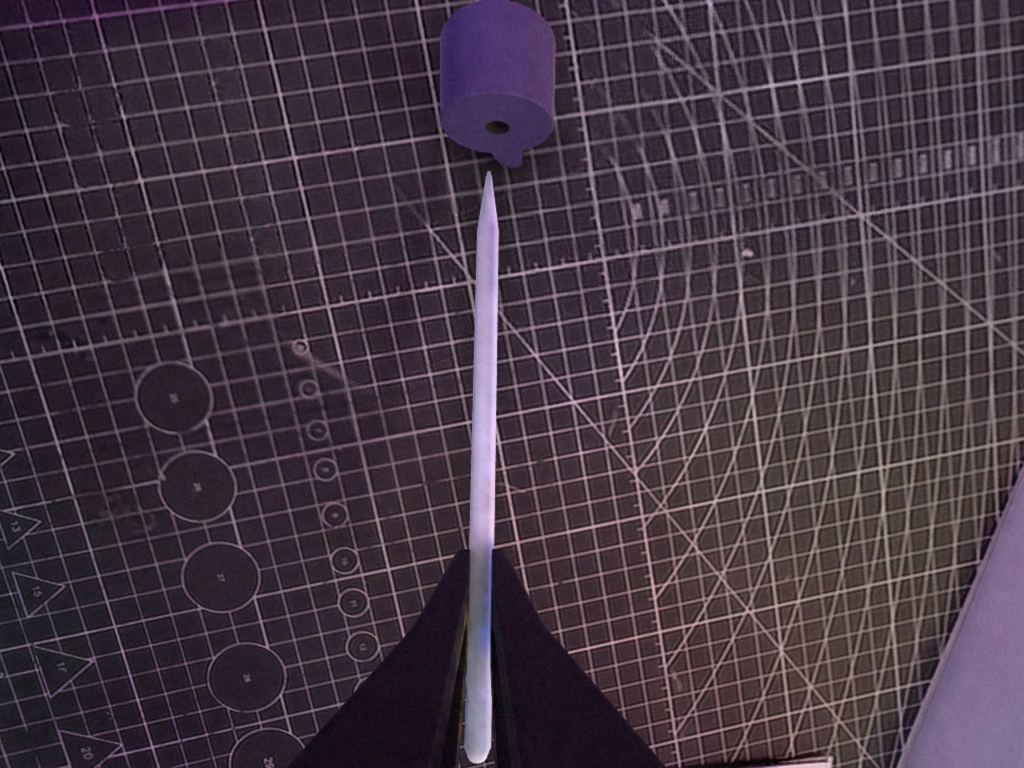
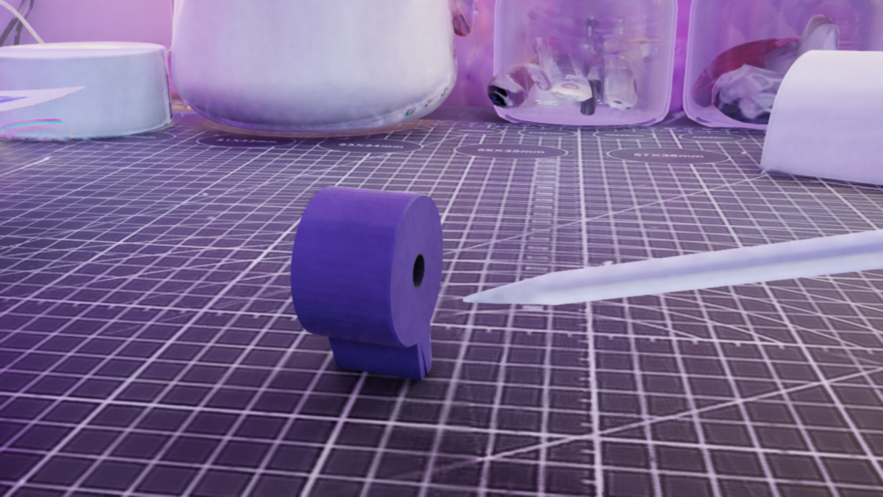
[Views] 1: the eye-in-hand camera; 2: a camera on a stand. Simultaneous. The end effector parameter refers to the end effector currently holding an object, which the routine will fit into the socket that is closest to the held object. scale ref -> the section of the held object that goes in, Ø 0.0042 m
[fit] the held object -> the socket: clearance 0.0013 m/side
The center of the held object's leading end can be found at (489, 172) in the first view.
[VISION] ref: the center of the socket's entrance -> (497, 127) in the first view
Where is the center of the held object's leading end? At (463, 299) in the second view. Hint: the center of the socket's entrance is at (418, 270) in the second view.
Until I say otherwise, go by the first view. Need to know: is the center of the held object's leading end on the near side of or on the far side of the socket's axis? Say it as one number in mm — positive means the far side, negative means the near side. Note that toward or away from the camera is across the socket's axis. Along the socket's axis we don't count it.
4.1

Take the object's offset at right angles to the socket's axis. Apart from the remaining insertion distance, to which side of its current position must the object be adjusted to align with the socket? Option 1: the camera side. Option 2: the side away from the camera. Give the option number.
1

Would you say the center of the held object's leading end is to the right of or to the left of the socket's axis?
Left

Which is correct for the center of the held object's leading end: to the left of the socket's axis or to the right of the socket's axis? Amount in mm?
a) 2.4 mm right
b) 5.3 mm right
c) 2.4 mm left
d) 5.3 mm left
c

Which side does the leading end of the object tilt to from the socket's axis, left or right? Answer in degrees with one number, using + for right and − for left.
0.5

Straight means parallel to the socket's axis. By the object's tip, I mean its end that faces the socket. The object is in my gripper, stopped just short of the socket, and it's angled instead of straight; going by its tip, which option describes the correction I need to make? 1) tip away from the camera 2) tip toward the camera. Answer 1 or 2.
2
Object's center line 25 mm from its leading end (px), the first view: (487, 251)
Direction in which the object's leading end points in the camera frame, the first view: [0.01, -0.99, 0.15]
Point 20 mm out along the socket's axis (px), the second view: (513, 281)
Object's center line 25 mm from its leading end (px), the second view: (585, 285)
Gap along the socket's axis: 10.4 mm
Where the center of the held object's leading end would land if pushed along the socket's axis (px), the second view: (415, 293)
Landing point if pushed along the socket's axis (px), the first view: (489, 134)

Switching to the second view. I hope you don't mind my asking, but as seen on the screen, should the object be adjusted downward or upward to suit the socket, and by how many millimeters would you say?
Upward, 4.7 mm

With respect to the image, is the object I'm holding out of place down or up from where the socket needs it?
down

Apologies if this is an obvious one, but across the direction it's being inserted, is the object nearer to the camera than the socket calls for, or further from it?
nearer

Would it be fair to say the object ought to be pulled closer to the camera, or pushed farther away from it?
pushed
